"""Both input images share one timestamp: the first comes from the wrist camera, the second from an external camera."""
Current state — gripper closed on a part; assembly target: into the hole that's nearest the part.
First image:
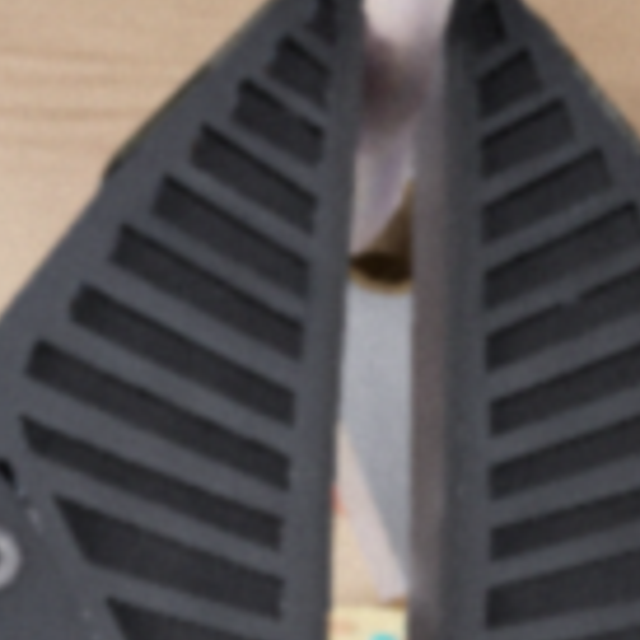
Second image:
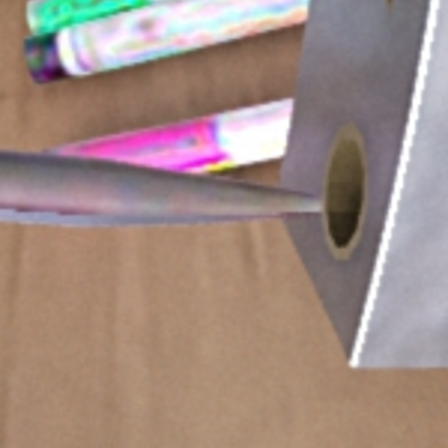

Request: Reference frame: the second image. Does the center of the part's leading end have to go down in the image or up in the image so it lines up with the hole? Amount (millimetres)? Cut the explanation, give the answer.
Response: Up, 1.4 mm
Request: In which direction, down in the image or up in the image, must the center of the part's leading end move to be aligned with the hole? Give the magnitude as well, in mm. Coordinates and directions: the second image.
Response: Up, 1.4 mm
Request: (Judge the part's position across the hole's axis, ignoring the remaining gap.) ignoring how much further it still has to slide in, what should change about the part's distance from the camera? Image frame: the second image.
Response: make it farther
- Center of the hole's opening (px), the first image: (391, 235)
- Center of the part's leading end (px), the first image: (356, 244)
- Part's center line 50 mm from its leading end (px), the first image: (386, 103)
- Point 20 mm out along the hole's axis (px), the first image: (404, 188)
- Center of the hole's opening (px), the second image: (344, 191)
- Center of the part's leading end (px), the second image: (318, 204)
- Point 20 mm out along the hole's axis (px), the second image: (156, 181)
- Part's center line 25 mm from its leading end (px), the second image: (68, 189)
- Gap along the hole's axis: 4.1 mm
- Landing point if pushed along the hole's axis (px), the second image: (357, 206)
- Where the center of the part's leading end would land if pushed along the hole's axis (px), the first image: (354, 252)
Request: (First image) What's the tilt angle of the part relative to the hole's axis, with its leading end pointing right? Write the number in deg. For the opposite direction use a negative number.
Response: 0
